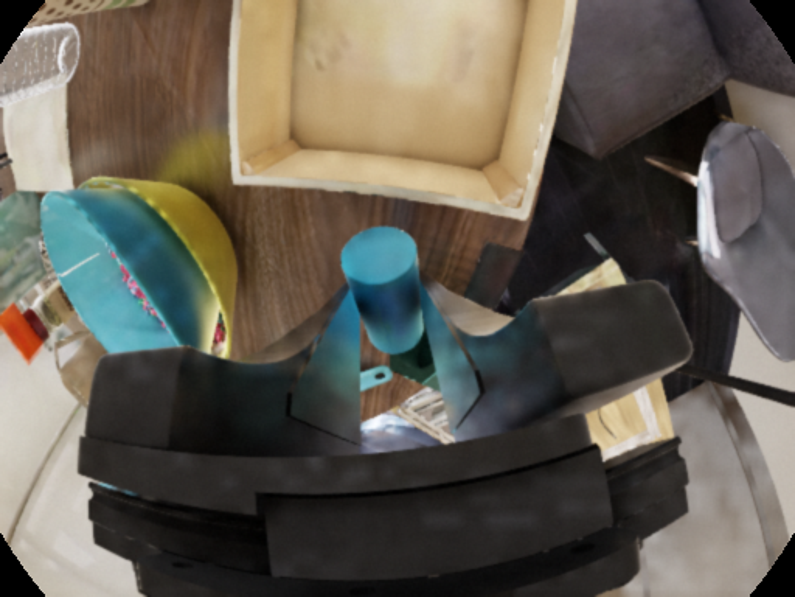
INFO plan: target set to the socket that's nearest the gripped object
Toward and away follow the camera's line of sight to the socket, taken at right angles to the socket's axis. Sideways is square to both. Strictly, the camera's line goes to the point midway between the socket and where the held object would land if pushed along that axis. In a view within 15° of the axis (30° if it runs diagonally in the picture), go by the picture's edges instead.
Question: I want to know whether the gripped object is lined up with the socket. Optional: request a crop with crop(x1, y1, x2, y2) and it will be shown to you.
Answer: crop(280, 210, 510, 440)
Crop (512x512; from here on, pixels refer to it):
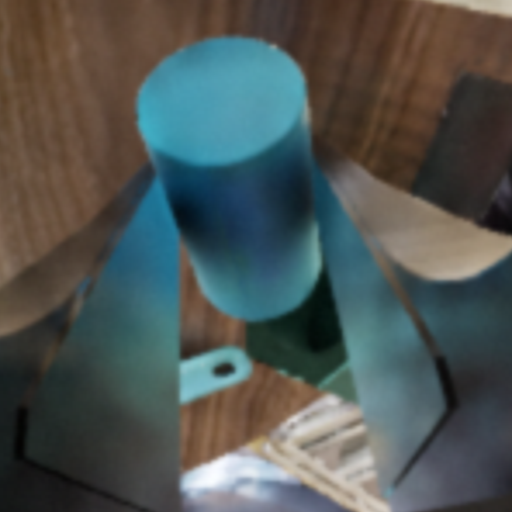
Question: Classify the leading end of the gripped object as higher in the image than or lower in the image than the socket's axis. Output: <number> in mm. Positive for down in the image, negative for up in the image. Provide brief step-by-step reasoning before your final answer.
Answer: Leading end at (258, 265), socket at (312, 298)
Gap along the axis ≈ 29.6 mm
Pushed straight in, it lands at (312, 301)
Its miss has a component of 2.5 px down in the image
Scale that way ≈ 3.69 px/mm
Offset = 2.5 / 3.69 = 0.7 mm
So: 0.7
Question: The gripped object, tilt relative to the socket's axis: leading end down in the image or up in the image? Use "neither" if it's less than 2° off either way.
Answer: down
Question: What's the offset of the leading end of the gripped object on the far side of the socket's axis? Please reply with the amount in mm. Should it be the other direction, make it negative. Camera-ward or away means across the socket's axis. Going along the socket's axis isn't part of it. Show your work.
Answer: Leading end at (258, 265), socket at (312, 298)
Gap along the axis ≈ 29.6 mm
Pushed straight in, it lands at (312, 301)
Its miss has a component of 1.7 px toward the camera
Scale that way ≈ 3.14 px/mm
Offset = 1.7 / 3.14 = 0.5 mm
So: -0.5
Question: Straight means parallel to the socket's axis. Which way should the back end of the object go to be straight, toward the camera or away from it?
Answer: Away from the camera, by 14°.
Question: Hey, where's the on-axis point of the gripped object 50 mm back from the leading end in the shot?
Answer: (227, 131)
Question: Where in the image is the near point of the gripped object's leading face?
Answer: (303, 302)
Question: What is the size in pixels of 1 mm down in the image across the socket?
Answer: 3.7
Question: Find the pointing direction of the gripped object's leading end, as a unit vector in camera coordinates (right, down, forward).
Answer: [0.10, 0.56, 0.82]
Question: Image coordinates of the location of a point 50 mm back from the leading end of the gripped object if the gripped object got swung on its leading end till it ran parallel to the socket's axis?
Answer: (123, 173)
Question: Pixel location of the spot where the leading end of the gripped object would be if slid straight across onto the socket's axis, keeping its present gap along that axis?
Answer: (258, 262)
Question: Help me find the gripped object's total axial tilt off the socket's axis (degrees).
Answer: 24°
